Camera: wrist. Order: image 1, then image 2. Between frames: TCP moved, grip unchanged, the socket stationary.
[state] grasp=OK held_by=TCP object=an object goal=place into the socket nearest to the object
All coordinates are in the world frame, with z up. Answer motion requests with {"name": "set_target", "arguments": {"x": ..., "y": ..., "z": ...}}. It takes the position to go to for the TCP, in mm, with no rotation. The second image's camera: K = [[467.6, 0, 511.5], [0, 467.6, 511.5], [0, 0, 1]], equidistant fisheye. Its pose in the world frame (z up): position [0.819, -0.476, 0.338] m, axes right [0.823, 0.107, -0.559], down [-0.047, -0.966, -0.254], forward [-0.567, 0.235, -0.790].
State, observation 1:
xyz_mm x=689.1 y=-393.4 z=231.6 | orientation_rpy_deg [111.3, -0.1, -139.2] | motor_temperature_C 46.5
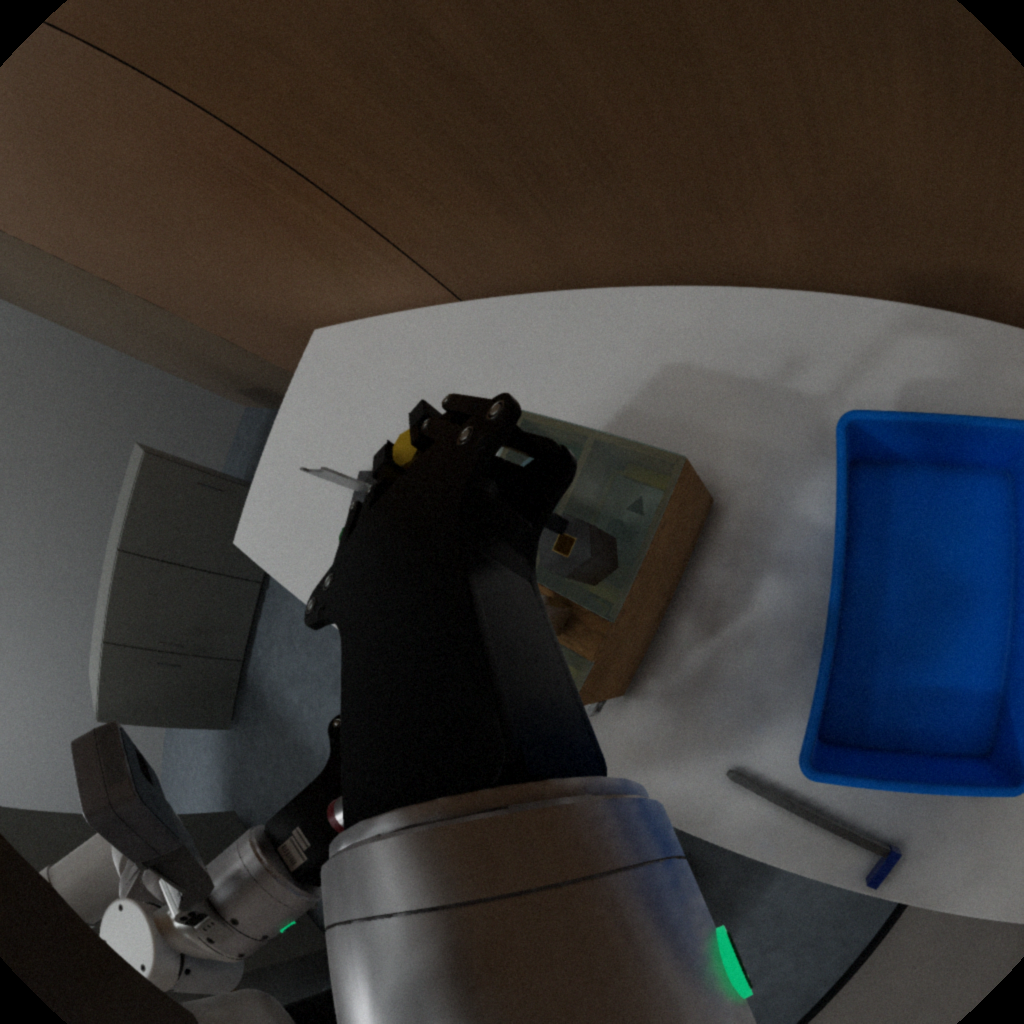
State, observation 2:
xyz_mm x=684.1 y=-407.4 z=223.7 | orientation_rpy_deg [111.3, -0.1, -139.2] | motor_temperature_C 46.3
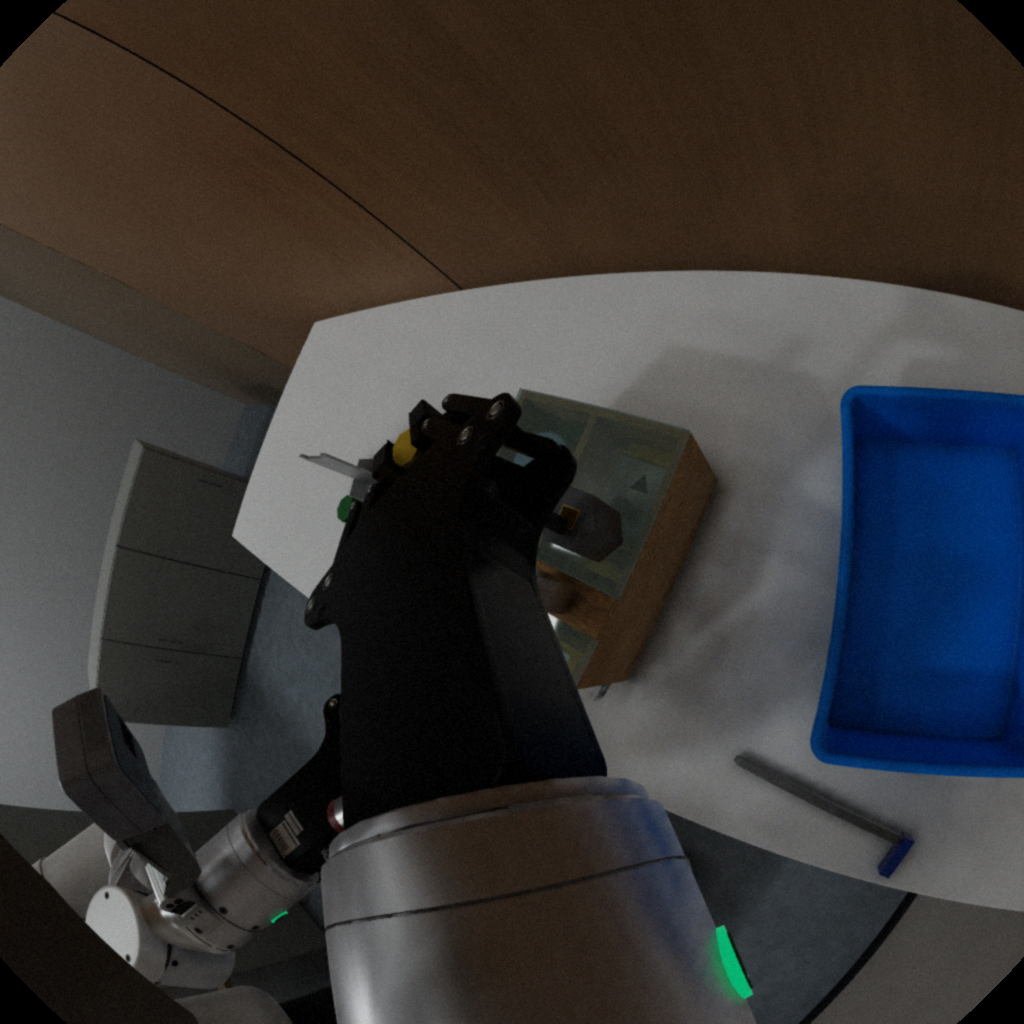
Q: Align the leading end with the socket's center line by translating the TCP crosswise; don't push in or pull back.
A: {"name": "set_target", "arguments": {"x": 686.8, "y": -402.1, "z": 223.7}}
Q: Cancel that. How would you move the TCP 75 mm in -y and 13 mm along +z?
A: {"name": "set_target", "arguments": {"x": 684.1, "y": -482.4, "z": 236.7}}
